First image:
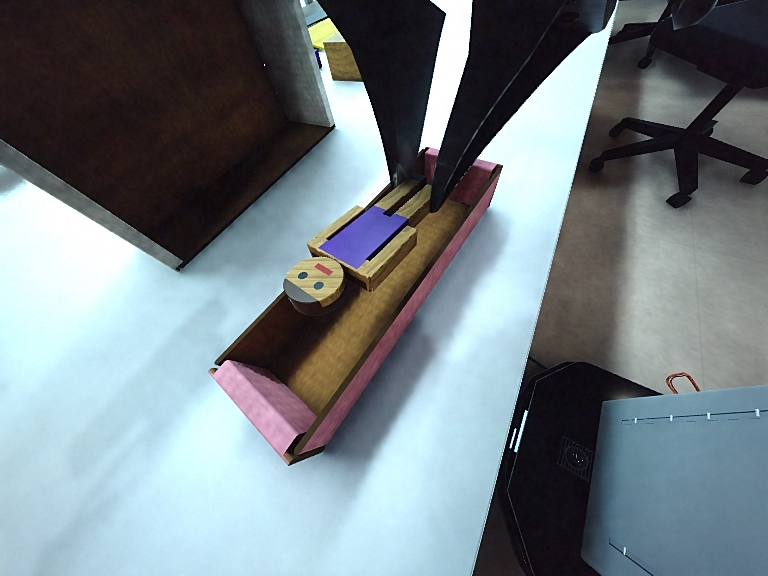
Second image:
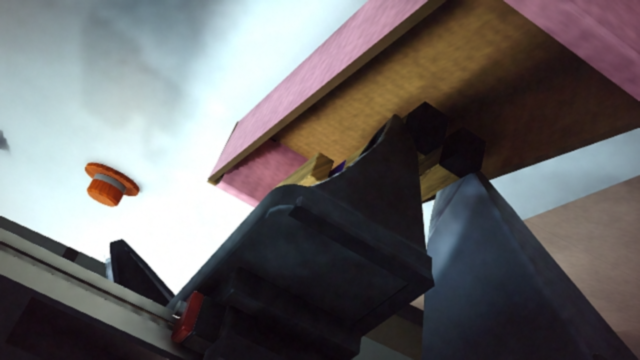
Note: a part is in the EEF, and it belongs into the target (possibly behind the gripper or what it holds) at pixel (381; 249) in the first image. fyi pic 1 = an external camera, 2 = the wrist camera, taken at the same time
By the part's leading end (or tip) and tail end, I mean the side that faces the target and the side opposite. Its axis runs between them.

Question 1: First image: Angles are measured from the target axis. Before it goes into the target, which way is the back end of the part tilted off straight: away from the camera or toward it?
The back end is tilted 6° away from the camera.
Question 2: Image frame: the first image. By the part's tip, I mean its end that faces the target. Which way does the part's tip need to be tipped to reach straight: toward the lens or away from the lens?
Away from the lens, by 6°.
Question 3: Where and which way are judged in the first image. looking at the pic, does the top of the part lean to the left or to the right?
right
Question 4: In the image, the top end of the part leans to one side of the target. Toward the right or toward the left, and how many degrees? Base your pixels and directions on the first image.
Toward the right, 6°
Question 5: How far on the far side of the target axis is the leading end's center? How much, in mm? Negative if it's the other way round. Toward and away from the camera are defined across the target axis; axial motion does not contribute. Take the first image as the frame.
-2.3
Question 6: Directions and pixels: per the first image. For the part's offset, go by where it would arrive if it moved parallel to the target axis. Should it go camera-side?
No.
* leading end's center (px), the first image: (377, 240)
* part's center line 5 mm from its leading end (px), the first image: (376, 231)
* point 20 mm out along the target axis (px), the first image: (374, 220)
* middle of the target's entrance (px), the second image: (366, 156)
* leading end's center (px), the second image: (354, 188)
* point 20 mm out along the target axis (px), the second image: (344, 213)
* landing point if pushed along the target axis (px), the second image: (365, 160)
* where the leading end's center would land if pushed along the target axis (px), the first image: (380, 253)
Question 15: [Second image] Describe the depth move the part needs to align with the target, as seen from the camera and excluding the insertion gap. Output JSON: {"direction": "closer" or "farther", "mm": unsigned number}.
{"direction": "closer", "mm": 2.4}
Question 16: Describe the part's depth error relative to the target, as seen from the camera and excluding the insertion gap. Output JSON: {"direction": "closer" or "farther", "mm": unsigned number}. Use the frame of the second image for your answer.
{"direction": "farther", "mm": 2.4}
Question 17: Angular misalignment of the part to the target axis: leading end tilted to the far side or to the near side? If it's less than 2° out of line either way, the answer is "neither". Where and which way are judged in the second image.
far side
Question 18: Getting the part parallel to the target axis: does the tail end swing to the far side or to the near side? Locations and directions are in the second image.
far side
